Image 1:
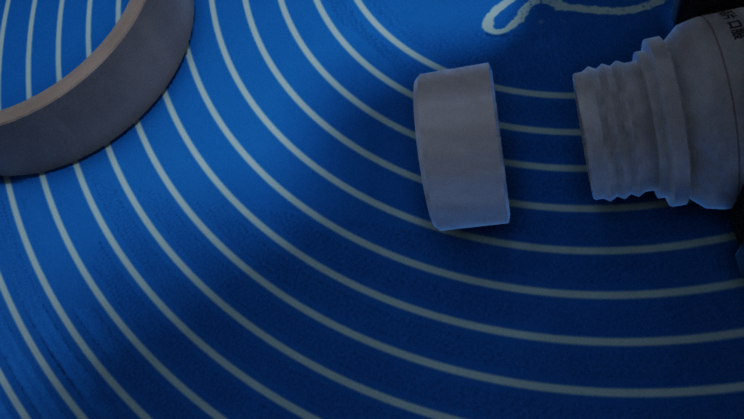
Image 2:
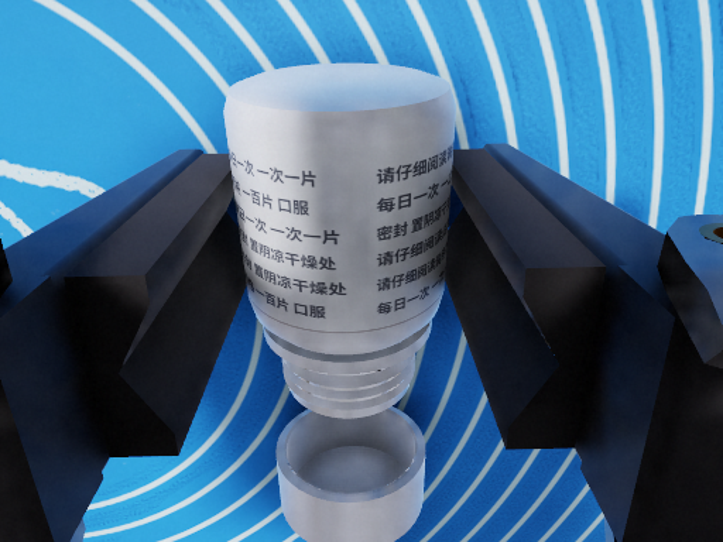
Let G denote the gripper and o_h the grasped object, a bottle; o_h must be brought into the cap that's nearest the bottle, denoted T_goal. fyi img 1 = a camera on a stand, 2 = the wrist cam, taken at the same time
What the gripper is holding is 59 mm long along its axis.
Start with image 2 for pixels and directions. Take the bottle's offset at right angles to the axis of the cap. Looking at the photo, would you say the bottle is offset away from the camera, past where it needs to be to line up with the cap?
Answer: Yes
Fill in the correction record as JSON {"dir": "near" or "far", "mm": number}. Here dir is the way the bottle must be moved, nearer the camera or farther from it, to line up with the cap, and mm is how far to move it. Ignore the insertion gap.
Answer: {"dir": "near", "mm": 2}
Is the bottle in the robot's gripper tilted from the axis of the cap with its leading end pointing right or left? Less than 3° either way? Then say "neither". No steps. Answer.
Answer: neither
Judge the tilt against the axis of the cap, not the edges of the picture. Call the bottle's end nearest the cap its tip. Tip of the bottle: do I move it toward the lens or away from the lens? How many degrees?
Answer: Toward the lens, 5°
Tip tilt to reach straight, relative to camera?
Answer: 5° toward the camera.
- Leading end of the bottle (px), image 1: (582, 137)
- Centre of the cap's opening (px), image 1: (500, 143)
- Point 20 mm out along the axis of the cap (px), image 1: (605, 128)
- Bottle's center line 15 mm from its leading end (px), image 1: (663, 122)
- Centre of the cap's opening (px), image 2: (350, 442)
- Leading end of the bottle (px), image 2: (349, 376)
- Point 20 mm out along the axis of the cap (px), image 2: (348, 363)
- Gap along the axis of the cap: 16 mm
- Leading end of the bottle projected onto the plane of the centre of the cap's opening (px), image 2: (351, 436)
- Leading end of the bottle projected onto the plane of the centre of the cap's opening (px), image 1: (501, 148)
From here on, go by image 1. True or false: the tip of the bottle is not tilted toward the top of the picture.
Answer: True
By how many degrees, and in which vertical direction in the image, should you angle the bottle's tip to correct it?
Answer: 3° up
